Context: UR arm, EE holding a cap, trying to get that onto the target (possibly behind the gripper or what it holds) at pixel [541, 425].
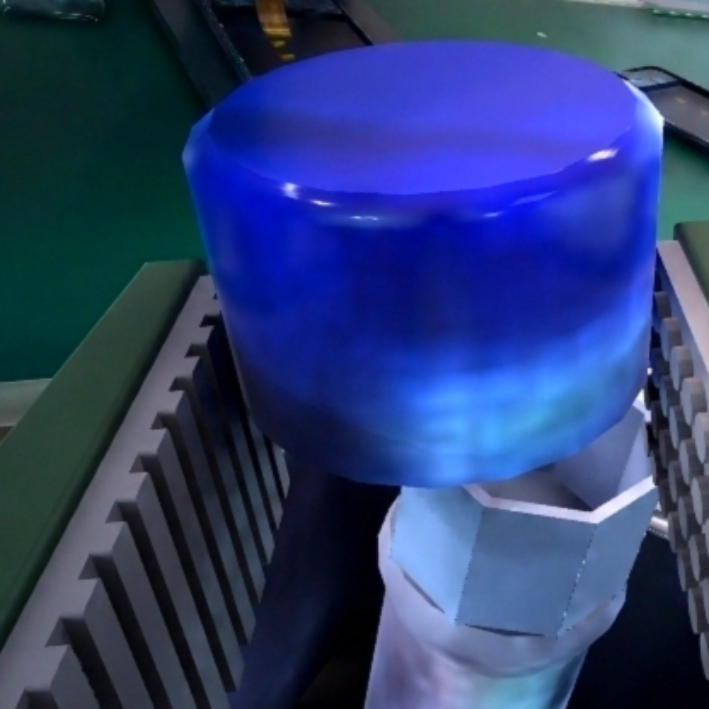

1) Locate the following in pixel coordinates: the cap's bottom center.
[449, 348]
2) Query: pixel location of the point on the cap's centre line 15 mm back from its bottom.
[434, 187]
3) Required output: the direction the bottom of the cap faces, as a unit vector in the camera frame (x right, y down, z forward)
[0.01, 0.82, 0.57]
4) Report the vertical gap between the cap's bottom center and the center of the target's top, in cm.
1.7 cm
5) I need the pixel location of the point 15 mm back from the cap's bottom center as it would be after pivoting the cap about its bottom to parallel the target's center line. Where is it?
[480, 191]
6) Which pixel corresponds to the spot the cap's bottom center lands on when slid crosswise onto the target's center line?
[577, 296]
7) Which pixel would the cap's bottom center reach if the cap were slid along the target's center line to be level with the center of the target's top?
[421, 488]
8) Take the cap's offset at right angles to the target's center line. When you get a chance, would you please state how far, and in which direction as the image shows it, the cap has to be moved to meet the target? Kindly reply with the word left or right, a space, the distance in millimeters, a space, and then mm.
right 10 mm
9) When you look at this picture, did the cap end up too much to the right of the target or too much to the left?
left
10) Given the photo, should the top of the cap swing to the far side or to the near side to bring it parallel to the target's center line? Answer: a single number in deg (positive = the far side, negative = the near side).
1.4
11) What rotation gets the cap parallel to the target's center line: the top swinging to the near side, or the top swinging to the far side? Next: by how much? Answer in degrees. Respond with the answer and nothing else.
Far side, 1.4 degrees
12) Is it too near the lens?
Yes
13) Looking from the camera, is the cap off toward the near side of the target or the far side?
Near side
